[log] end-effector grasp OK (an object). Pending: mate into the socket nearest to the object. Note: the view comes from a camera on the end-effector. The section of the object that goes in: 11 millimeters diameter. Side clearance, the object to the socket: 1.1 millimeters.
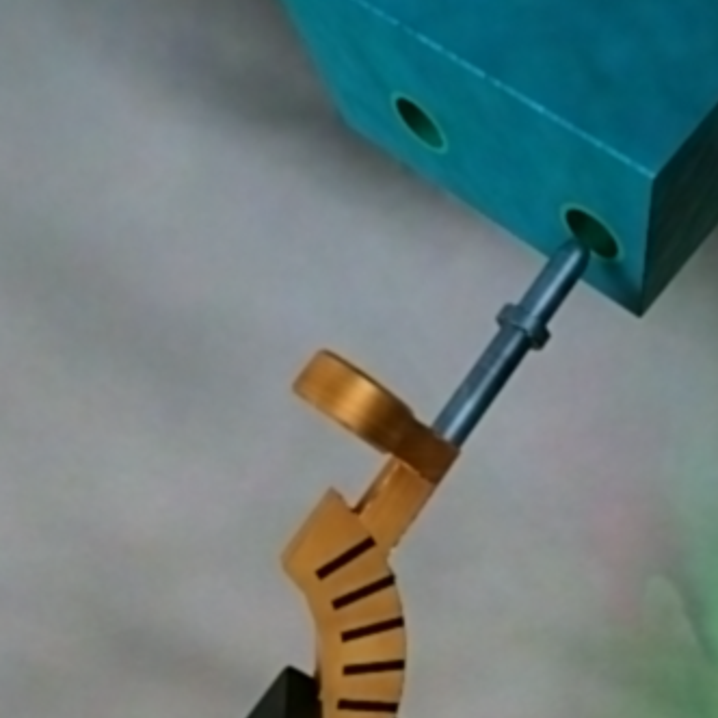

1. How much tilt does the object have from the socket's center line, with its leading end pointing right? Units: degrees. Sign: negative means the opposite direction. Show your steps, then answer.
Leading end at [580, 246]
50 mm back along its center line: [434, 453]
If it were straight, that would be at [416, 439]
The difference has a component of 22.5 px right
At about 5.34 px/mm, that's 22.5 / 5.34 = 4.2 mm
Its tail end leans asin(4.2 / 50) = 5° that way, so its leading end points left
Final answer: -5
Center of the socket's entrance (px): [591, 233]
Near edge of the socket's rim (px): [600, 222]
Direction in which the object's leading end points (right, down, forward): [0.56, -0.81, 0.14]
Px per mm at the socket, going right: 5.1
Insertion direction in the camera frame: [0.63, -0.76, 0.15]
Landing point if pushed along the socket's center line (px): [591, 233]
